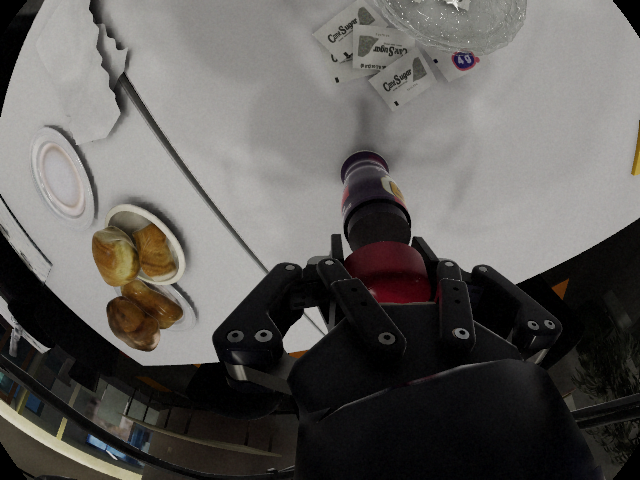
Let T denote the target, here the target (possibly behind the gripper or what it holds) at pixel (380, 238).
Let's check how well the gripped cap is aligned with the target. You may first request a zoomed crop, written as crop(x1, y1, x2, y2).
crop(300, 200, 450, 350)
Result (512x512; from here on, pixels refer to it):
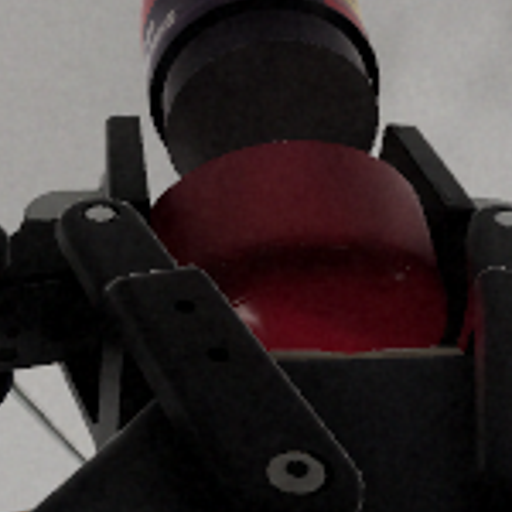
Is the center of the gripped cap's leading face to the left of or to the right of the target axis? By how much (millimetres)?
left, 3 mm
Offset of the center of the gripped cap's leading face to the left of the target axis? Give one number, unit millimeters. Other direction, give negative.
3
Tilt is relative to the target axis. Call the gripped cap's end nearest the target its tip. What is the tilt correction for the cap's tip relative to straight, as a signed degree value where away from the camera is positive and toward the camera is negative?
+3°
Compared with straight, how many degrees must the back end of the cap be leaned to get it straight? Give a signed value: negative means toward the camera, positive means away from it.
-3°
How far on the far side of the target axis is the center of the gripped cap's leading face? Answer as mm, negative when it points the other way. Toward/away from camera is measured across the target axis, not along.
3
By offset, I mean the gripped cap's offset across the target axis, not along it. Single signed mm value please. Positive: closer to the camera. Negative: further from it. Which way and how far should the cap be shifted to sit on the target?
3
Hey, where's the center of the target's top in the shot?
(273, 132)
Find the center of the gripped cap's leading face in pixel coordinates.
(280, 250)
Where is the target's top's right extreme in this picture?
(379, 110)
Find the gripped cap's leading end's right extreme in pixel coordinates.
(423, 222)
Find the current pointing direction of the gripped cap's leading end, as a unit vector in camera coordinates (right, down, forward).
[0.04, -0.65, 0.76]
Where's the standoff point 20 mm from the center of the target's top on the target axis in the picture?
(288, 202)
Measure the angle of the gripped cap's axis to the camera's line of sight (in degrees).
49°
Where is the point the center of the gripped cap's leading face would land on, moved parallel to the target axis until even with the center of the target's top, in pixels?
(261, 148)
